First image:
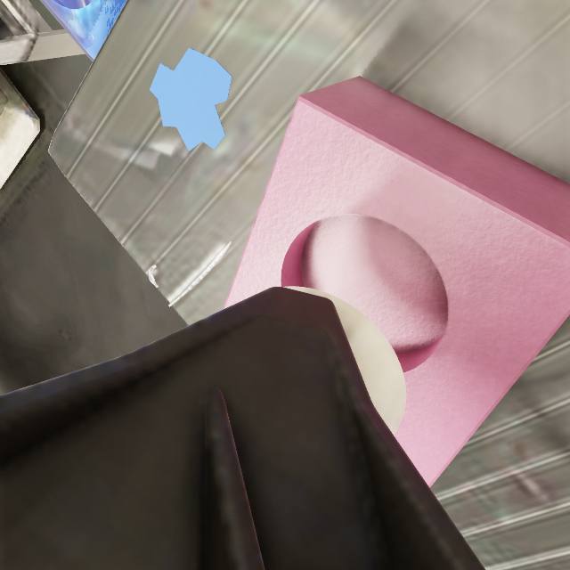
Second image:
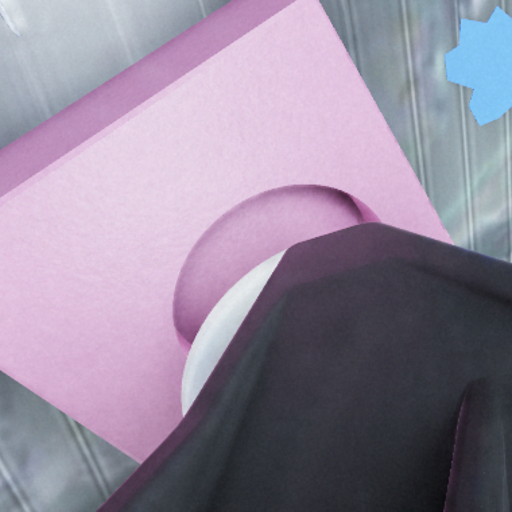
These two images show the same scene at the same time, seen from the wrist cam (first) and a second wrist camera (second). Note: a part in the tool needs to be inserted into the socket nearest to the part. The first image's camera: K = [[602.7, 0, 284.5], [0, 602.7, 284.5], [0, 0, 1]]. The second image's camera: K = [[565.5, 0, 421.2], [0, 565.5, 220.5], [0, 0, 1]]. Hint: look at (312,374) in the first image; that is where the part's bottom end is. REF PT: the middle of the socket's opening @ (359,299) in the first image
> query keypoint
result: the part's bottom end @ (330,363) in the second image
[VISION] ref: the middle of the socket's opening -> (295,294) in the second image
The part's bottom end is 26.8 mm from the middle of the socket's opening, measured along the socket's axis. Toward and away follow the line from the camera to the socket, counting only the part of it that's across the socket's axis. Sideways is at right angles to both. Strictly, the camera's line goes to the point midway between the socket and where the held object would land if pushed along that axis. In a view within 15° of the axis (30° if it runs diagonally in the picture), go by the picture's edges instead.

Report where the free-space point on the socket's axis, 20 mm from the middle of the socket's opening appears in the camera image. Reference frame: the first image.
(324,337)

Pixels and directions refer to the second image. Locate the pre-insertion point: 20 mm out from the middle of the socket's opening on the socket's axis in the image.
(339,347)

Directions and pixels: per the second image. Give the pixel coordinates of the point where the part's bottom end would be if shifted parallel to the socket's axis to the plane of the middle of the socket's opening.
(271,287)

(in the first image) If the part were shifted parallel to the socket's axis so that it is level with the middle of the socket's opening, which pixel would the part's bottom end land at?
(360,317)

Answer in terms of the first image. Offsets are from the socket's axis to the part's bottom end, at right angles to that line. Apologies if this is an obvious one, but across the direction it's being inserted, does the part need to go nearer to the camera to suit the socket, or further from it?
nearer

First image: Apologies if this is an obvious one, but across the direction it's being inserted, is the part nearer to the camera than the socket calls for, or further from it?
further

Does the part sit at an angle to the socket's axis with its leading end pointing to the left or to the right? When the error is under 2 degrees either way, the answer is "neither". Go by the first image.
neither
